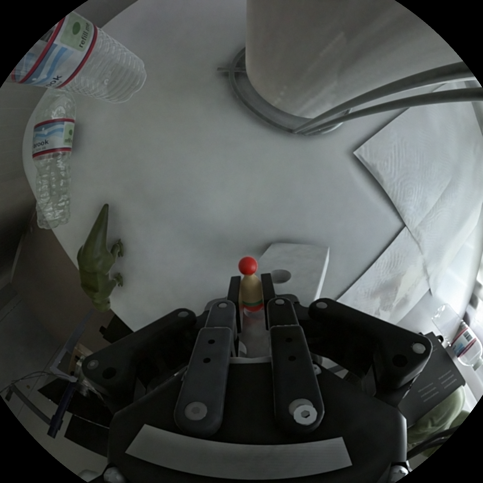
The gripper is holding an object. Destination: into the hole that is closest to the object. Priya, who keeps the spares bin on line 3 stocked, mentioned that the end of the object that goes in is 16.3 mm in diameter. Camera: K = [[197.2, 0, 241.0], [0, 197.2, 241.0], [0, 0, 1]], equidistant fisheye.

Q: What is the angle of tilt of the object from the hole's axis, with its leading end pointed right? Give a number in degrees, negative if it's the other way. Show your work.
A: Leading end at [254, 306]
30 mm back along its center line: [248, 271]
If it were straight, that would be at [248, 271]
The difference has a component of 0.4 px right
At about 1.63 px/mm, that's 0.4 / 1.63 = 0.2 mm
Its rear end leans asin(0.2 / 30) = 0° that way
So: 0
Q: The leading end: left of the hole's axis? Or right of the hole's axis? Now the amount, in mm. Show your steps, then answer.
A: Leading end at [254, 306], hole at [258, 308]
Gap along the axis ≈ 0.8 mm
Pushed straight in, it lands at [254, 307]
Its miss has a component of 4.1 px left
Scale that way ≈ 1.44 px/mm
Offset = 4.1 / 1.44 = 2.8 mm
So: 2.8 mm left
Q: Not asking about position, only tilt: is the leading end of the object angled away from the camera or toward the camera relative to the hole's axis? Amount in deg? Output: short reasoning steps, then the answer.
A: If it were straight, the object would be seen about 48° from end-on
It's seen about 46° from end-on
Its rear end leans 48 - 46 = 2° toward the camera, so its leading end points away from the camera
So: 2° away
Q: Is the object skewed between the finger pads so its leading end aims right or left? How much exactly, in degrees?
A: 2° right
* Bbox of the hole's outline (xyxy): [243, 298, 273, 319]
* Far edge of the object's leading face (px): [253, 300]
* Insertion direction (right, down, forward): [0.16, 0.90, 0.39]
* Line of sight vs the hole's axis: 47°
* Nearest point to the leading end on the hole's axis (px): [258, 307]
